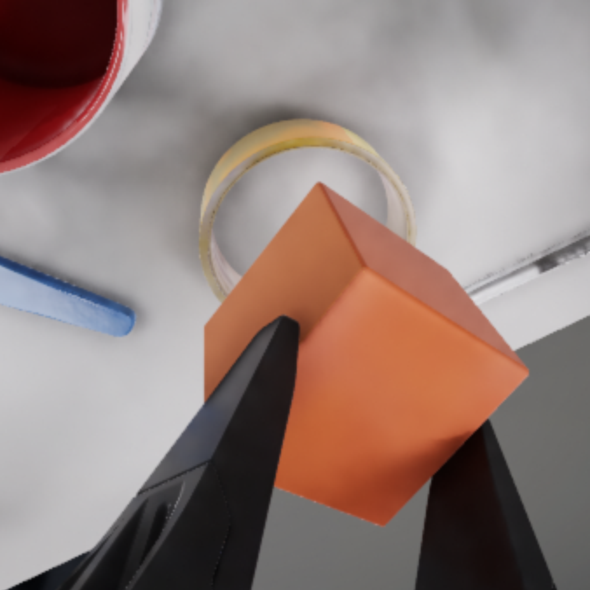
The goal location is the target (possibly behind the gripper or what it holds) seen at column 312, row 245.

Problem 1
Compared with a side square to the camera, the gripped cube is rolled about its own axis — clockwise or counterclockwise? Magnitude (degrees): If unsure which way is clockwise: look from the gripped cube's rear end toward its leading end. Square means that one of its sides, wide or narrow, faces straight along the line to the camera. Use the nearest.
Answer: counterclockwise, 34°

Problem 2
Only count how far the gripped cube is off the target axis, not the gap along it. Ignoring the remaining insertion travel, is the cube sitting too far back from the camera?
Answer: No.

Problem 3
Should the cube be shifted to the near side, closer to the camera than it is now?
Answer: No
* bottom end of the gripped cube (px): [330, 297]
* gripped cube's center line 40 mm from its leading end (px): [366, 391]
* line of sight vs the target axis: 28°
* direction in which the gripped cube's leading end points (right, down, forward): [-0.24, -0.40, 0.88]
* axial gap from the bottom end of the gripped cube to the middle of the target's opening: 63.7 mm
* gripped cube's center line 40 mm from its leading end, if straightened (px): [363, 392]
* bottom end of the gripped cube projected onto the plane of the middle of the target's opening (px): [300, 210]
